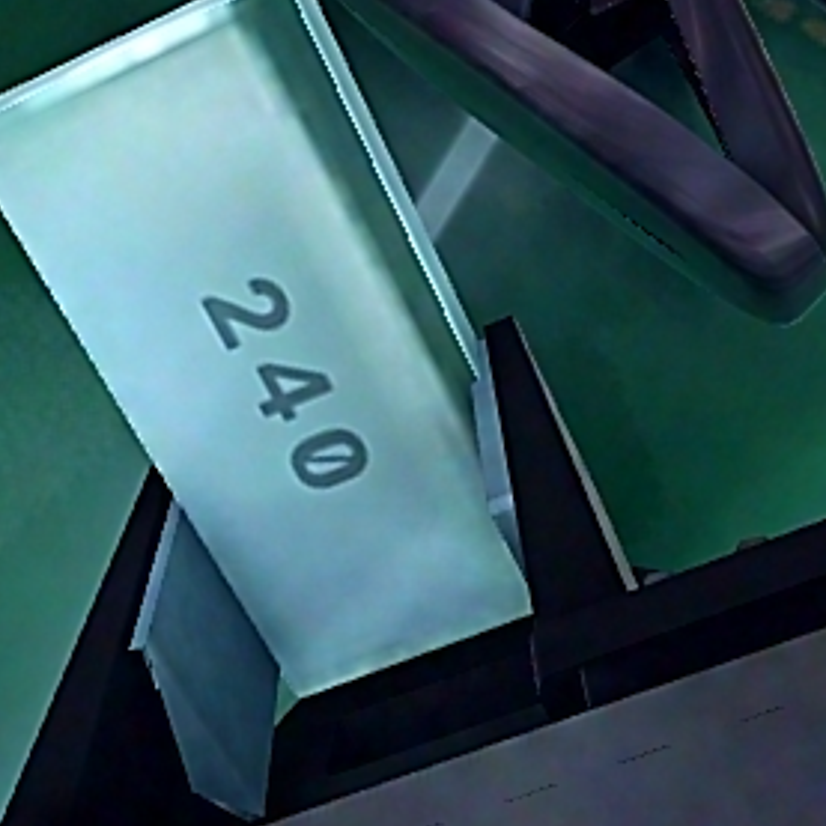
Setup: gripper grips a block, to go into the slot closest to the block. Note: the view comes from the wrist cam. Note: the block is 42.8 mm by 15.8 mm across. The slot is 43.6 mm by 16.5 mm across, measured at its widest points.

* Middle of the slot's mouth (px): (473, 696)
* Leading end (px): (436, 618)
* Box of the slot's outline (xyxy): [324, 618, 628, 778]
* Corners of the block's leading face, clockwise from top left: (303, 635), (570, 534), (586, 600), (296, 706)
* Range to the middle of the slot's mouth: 18.3 cm
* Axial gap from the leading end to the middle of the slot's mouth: 11.4 mm
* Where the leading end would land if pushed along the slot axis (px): (467, 689)
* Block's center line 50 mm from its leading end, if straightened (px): (293, 295)
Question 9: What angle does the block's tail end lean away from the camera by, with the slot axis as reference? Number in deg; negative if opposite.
-12
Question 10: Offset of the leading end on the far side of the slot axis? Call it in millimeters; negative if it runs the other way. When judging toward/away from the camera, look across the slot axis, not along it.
2.7
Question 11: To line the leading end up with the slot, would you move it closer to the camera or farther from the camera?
Closer
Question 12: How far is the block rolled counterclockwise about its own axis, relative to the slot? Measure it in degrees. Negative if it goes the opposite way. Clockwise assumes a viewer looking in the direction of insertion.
-1
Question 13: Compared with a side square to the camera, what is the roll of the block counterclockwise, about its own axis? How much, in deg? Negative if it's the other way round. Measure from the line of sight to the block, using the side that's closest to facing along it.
-15
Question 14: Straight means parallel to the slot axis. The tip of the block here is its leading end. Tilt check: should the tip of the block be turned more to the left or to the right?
left
